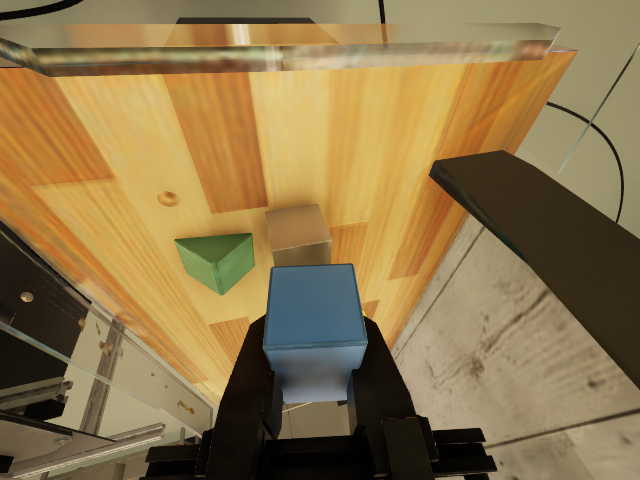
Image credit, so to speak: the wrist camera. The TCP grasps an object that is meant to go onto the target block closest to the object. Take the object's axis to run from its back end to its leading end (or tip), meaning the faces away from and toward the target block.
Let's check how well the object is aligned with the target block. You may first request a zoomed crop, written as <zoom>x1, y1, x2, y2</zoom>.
<zoom>200, 210, 410, 420</zoom>
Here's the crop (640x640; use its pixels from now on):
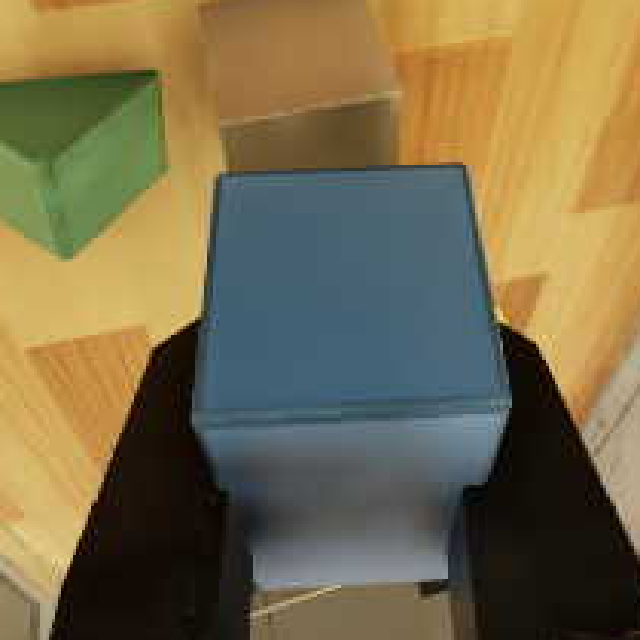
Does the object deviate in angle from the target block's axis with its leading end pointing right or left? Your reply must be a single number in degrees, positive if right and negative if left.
+11
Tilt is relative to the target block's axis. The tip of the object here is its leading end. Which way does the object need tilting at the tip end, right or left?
Left
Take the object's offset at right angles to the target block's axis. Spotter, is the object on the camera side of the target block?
Yes
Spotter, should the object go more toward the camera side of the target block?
No
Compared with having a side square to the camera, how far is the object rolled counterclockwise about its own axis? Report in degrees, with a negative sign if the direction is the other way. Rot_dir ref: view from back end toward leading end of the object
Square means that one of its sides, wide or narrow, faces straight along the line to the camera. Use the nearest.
0
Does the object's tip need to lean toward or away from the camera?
It needs to lean toward the camera.
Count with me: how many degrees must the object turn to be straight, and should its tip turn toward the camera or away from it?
2 degrees, toward the camera.
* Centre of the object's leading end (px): x=346, y=298
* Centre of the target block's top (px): x=316, y=168
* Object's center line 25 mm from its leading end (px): x=354, y=488
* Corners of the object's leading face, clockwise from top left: x=214, y=167, x=469, y=157, x=435, y=385, x=263, y=394
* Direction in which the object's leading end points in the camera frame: [-0.05, -0.72, 0.69]
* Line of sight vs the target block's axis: 53°
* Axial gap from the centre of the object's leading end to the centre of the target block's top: 27 mm
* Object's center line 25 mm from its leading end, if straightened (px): x=395, y=483
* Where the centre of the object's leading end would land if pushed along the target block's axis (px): x=308, y=153
